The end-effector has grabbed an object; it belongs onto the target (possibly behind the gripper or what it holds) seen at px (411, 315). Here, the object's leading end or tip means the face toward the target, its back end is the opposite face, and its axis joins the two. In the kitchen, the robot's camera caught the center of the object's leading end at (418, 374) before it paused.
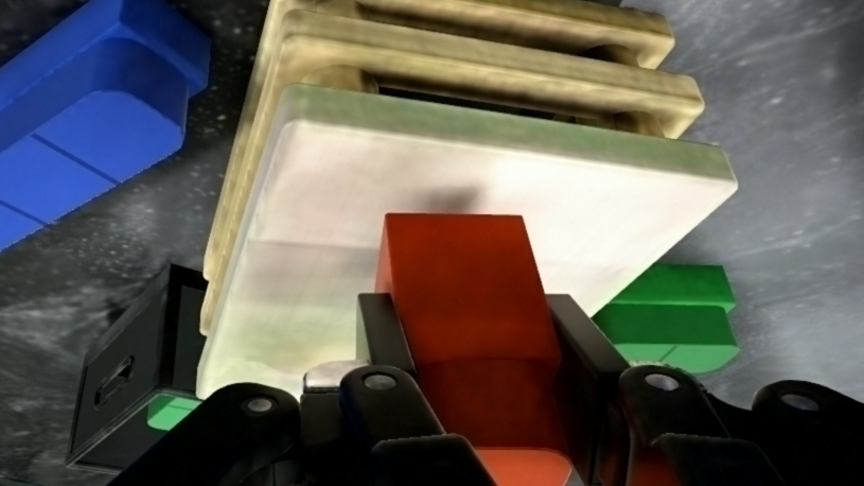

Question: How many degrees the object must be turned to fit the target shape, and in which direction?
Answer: 11.4° clockwise
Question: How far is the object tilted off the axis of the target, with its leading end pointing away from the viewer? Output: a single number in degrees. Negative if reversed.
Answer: +11.2
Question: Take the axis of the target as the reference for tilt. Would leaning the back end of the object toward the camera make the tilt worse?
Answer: Yes
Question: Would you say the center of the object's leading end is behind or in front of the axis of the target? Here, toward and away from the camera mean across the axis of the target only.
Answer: in front
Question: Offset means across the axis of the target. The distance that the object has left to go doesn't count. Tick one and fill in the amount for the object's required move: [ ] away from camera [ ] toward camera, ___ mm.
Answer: Away from camera, 8 mm
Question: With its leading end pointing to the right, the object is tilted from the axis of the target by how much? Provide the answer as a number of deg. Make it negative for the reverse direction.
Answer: -1.1
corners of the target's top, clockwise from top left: (283, 119), (748, 184), (477, 417), (192, 400)
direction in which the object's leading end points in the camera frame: [-0.02, -0.68, 0.73]
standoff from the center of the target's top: 22 mm
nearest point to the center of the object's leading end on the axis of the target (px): (418, 385)
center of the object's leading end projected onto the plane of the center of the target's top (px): (410, 303)
